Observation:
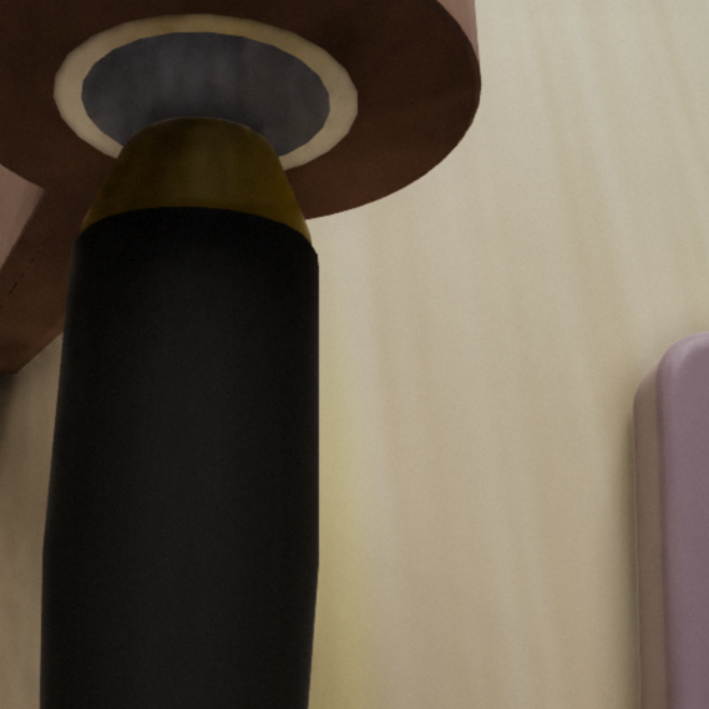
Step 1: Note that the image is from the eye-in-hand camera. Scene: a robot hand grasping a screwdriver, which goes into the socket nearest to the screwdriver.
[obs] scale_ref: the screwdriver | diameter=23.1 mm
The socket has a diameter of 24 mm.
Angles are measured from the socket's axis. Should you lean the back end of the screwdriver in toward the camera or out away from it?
toward
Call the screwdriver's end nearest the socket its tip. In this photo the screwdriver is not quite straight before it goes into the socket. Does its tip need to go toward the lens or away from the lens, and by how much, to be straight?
Away from the lens, 7°
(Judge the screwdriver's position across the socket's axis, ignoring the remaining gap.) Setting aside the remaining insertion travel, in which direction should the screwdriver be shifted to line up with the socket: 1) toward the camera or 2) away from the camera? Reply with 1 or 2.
1
